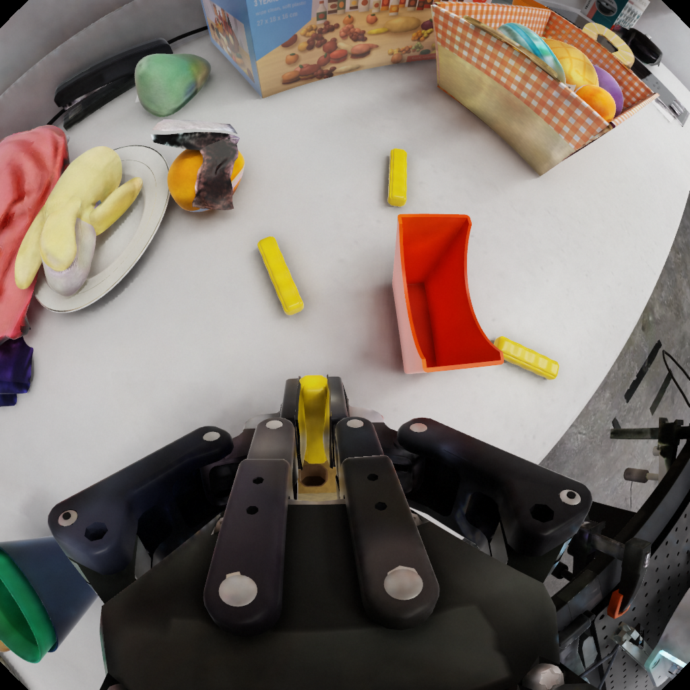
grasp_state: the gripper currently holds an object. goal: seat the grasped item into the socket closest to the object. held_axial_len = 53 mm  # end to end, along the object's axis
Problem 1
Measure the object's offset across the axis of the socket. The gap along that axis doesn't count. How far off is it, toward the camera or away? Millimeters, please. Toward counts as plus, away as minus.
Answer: -9.1 mm

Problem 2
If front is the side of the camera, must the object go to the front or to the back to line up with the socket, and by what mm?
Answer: To the front, 9.1 mm.

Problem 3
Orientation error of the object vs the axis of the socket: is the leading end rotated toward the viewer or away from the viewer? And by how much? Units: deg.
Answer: toward, 9°

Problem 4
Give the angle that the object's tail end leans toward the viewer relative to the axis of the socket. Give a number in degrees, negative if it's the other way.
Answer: -9

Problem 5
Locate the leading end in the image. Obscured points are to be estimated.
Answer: [316, 457]

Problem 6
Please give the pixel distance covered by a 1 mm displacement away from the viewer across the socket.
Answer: 1.7

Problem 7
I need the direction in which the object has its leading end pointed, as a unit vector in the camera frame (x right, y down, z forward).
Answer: [-0.04, 0.83, 0.56]

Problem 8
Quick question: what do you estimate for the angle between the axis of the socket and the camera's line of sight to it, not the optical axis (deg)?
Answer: 23°

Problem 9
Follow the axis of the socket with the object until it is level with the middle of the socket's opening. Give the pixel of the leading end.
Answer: [316, 460]

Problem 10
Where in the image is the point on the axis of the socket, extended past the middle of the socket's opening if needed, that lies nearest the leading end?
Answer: [313, 473]
